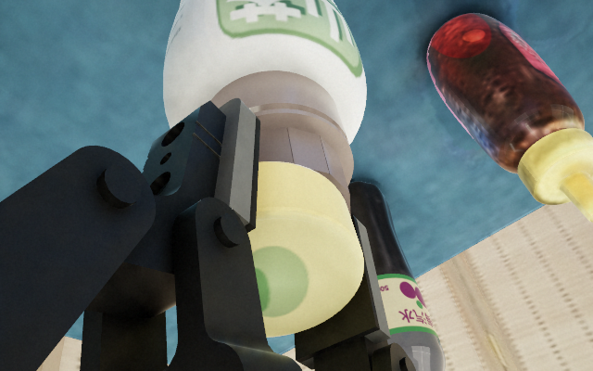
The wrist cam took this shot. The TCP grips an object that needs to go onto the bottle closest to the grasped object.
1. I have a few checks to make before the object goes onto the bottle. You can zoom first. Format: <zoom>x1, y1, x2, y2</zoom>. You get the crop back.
<zoom>160, 50, 470, 360</zoom>
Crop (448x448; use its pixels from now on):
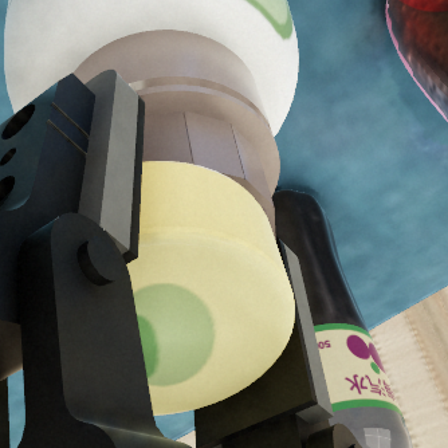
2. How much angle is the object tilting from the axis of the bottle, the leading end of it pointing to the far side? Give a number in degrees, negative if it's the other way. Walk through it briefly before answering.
Leading end at (154, 255)
10 mm back along its center line: (159, 299)
If it were straight, that would be at (159, 304)
The difference has a component of 4.8 px to the near side
At about 3.79 px/mm, that's 4.8 / 3.79 = 1.3 mm
Its back end leans asin(1.3 / 10) = 7° that way, so its leading end points to the far side
Answer: +7
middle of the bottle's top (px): (178, 241)
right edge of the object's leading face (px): (271, 239)
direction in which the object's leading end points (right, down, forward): [-0.13, -0.61, 0.79]
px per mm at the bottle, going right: 5.8
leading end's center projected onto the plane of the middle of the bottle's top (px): (152, 243)
